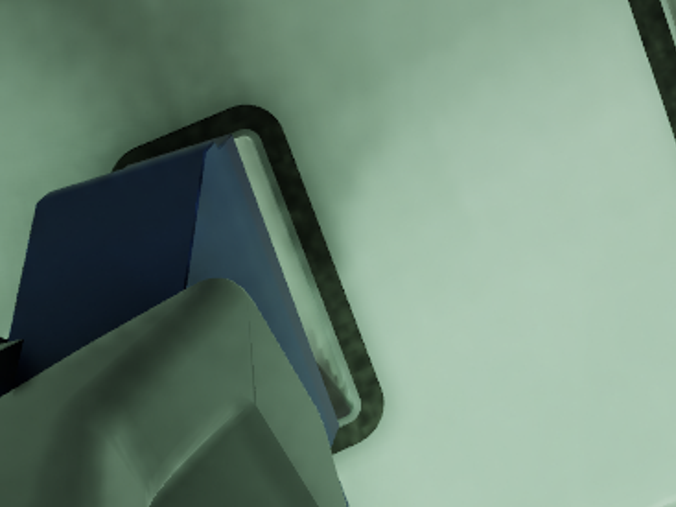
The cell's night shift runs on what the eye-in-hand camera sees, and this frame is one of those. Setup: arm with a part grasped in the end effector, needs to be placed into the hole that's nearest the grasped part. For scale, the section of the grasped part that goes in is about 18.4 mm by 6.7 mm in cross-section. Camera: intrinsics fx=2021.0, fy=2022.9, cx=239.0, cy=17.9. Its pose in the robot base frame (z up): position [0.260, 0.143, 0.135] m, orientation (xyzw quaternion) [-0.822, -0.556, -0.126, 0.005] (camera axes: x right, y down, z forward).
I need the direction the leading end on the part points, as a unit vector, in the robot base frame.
[0.11, 0.38, -0.92]

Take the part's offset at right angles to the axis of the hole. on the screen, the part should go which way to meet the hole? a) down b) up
a

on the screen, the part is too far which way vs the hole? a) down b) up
b

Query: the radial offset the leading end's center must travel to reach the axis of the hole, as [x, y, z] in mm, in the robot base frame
[3.4, 1.7, 0.0]

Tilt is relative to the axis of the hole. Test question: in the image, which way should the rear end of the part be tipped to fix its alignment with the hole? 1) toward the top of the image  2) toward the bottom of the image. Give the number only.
1

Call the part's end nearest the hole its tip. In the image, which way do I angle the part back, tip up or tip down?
Tip down

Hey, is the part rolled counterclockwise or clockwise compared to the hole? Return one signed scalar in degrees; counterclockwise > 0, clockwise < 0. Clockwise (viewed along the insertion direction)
-1

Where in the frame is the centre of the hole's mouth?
(248, 298)

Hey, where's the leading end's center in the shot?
(232, 296)

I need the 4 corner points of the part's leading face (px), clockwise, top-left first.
(125, 166), (231, 131), (340, 426), (234, 457)
